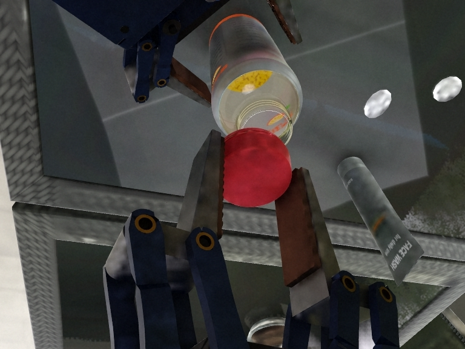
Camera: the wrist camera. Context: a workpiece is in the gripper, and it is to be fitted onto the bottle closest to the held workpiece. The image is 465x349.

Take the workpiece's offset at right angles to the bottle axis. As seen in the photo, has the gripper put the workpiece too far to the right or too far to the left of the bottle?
It has put it too far to the left.
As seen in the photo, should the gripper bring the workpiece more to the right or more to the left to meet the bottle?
It should bring it more to the right.
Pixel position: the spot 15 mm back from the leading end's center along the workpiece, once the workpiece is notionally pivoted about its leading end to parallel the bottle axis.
(253, 175)
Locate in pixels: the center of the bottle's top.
(266, 133)
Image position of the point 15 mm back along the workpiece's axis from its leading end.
(252, 176)
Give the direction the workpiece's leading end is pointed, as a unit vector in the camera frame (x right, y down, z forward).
[-0.06, -0.62, 0.78]
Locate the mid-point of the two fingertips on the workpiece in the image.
(251, 166)
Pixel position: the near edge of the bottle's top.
(260, 109)
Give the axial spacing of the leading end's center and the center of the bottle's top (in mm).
20.5 mm
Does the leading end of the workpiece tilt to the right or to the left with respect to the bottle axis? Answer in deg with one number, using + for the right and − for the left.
1
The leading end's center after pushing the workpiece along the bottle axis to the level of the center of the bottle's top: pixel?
(245, 137)
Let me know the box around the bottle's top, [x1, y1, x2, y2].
[239, 108, 292, 155]
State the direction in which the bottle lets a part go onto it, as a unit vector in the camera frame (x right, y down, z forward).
[-0.08, -0.60, 0.79]
